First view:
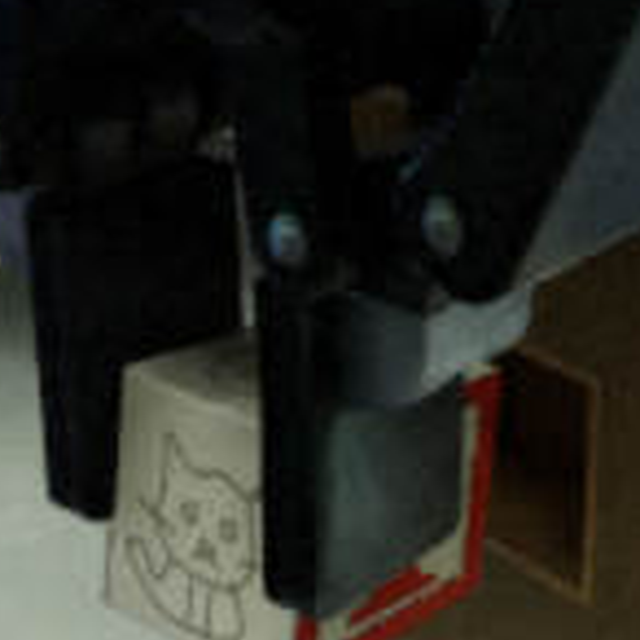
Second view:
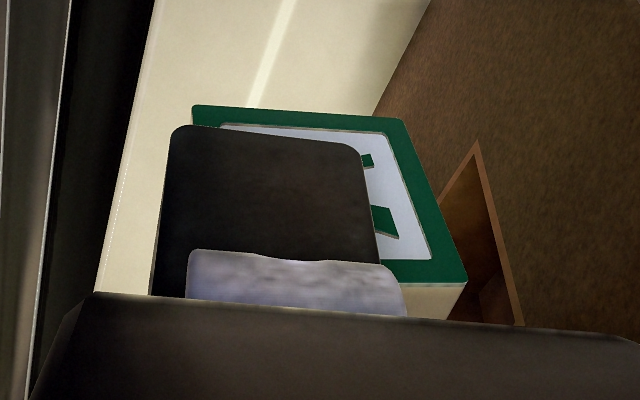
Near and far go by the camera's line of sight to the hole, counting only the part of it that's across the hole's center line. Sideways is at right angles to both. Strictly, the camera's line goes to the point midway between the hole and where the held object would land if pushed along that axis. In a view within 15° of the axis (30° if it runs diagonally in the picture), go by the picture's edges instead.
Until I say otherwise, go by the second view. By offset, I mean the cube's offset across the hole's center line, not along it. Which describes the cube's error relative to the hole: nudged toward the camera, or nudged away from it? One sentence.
It's nudged toward the camera.
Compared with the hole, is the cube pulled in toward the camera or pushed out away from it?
Pulled in
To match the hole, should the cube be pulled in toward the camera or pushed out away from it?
Pushed out
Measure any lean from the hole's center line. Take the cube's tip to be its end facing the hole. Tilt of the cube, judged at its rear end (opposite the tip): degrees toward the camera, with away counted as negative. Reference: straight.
2°
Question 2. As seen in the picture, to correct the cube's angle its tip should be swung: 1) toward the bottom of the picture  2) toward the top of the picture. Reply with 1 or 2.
1
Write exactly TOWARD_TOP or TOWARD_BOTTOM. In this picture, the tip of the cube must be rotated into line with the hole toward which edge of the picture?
TOWARD_BOTTOM
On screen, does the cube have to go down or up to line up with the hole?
Down
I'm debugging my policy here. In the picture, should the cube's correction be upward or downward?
Downward
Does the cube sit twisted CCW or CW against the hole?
It sits twisted 2° CCW.
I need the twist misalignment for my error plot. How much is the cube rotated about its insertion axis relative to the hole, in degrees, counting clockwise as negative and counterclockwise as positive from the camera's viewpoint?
2°
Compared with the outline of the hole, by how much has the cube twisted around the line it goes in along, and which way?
Anticlockwise, 2°.
